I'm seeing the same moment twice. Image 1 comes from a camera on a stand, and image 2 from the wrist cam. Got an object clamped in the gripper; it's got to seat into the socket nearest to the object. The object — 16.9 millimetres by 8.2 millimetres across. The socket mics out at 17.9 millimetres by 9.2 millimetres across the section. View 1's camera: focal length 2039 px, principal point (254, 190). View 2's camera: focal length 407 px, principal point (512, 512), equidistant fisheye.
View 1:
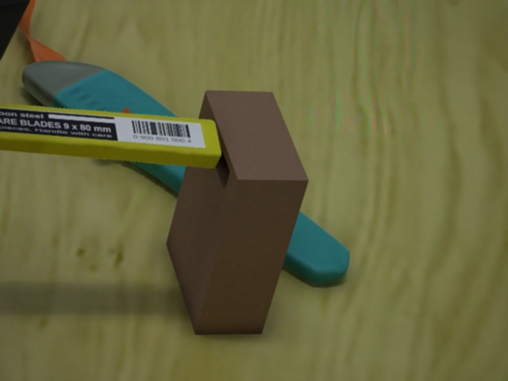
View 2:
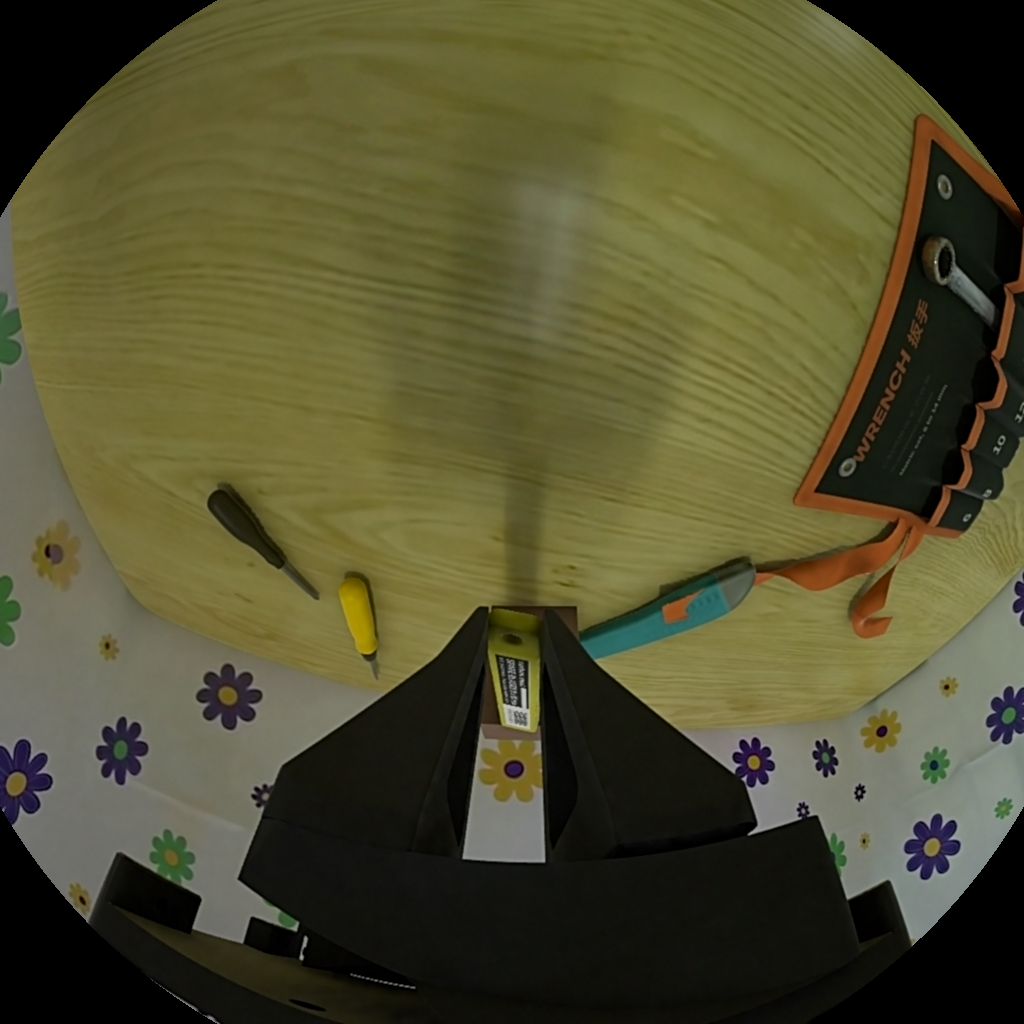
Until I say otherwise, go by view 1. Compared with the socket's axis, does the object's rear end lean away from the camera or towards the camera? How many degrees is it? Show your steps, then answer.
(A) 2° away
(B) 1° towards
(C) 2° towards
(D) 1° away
If it were straight, the object would be seen about 72° from end-on
It's seen about 70° from end-on
Its rear end leans 72 - 70 = 2° towards the camera, so its leading end points away from the camera
Final answer: C

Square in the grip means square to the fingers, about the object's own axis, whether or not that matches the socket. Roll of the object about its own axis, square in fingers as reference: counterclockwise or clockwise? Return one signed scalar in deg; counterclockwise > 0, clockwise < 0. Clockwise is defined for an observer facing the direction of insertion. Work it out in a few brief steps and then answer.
Across its leading end, its midline runs from (212, 126) to (219, 162)
Square in the fingers, that would run from (210, 129) to (221, 159)
So it's rolled about 12° clockwise
Final answer: -12

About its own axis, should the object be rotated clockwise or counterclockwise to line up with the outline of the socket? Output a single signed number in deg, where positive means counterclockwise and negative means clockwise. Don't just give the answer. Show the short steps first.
Across its leading end, its midline runs from (212, 126) to (219, 162)
Matched to the socket, that would run from (210, 129) to (221, 159)
So it's rolled about 11° clockwise
Final answer: +11

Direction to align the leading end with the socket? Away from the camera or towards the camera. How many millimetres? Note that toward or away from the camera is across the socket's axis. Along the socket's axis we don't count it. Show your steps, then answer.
View 1: leading end at (215, 144), socket at (221, 165)
View 2: leading end at (520, 722), socket at (515, 710)
Let g be the gap along the axis, d the offset away from view 1's camera, and s the offset downward in view 1
s ≈ -7.5 mm
In view 1 it looks 2.1 mm out along the axis: 0.95 g + 0.31 d = 2.1
In view 2 it looks 1.5 mm across the axis (right is positive): 0.86 d - 0.51 s = 1.5
Solving: g = 3.1 mm, d = -2.7 mm
Final answer: 2.7 mm away

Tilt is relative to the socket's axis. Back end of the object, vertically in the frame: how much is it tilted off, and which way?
3°, up
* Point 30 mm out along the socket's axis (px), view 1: (140, 164)
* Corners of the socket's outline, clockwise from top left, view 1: (218, 139), (230, 171), (224, 191), (212, 159)
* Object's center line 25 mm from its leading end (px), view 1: (148, 138)
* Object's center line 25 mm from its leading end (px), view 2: (519, 707)
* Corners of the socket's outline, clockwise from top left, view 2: (498, 701), (534, 702), (533, 719), (497, 718)
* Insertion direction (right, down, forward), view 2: [0.04, 0.75, 0.66]
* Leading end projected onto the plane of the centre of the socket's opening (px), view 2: (520, 724)
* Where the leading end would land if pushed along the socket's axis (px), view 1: (224, 144)

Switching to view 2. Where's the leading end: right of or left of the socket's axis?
Right

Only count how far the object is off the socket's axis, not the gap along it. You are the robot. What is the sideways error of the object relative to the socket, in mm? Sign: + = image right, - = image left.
+1.6 mm

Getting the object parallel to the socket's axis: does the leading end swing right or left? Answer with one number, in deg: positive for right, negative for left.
0

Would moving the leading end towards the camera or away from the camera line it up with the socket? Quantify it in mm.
7.8 mm away
